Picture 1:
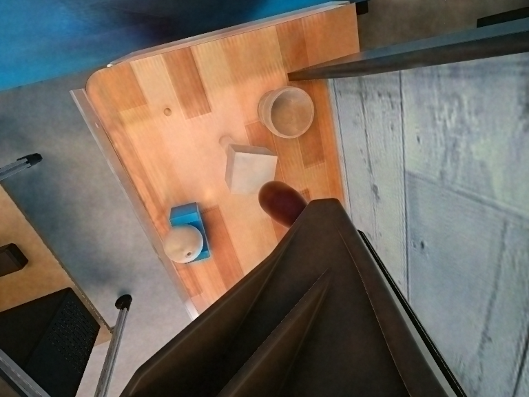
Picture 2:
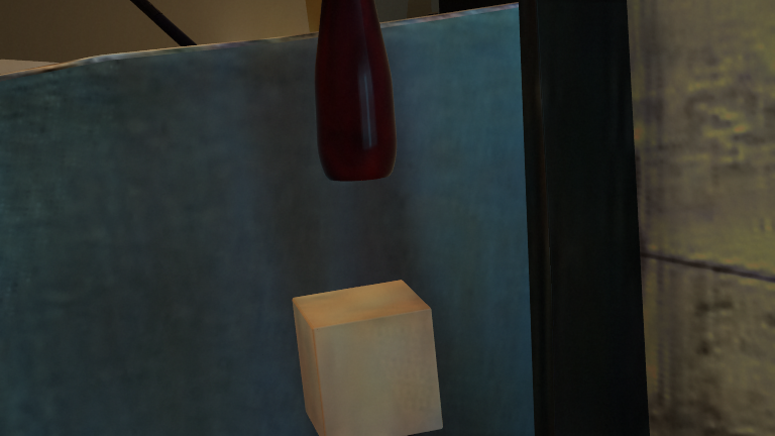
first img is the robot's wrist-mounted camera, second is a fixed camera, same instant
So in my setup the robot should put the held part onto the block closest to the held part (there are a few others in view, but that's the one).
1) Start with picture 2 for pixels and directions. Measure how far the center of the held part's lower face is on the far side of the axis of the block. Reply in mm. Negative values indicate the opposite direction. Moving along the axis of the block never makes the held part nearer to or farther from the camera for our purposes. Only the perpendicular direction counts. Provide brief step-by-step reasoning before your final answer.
Picture 2: leading end at [358, 176], block at [359, 302]
Picture 1: leading end at [271, 194], block at [254, 174]
Let g be the gap along the axis, d the offset away from picture 2's camera, and s the offset to the right in picture 2
s ≈ 3.1 mm
In picture 2 it looks 29.1 mm out along the axis: 0.96 g + 0.29 d = 29.1
In picture 1 it looks 0.6 mm across the axis (right is positive): 0.83 d + 0.56 s = 0.6
Solving: g = 30.7 mm, d = -1.4 mm
=> -1.4

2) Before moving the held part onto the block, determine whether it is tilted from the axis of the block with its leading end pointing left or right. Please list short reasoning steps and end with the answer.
Leading end at [358, 176]
30 mm back along its center line: [350, 47]
If it were straight, that would be at [345, 49]
The difference has a component of 5.7 px right
At about 4.36 px/mm, that's 5.7 / 4.36 = 1.3 mm
Its tail end leans asin(1.3 / 30) = 2° that way, so its leading end points left
=> left

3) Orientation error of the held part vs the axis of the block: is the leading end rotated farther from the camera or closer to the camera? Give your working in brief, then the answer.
If it were straight, the held part would be seen about 78° from end-on
It's seen about 82° from end-on
Its tail end leans 82 - 78 = 4° farther from the camera, so its leading end points closer to the camera
=> closer
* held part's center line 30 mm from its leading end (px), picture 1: [294, 212]
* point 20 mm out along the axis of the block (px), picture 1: [262, 184]
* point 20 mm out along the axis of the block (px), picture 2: [350, 221]
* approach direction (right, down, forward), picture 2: [0.10, 0.97, 0.24]
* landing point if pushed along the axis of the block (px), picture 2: [372, 302]
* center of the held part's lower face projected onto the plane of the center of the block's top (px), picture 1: [257, 178]

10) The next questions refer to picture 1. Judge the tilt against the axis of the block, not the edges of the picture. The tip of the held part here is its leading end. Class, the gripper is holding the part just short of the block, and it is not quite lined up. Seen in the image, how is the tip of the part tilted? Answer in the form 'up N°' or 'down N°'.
down 3°

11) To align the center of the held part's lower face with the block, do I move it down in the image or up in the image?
up

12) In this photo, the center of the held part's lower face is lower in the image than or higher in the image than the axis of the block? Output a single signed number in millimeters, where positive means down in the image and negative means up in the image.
+2.3
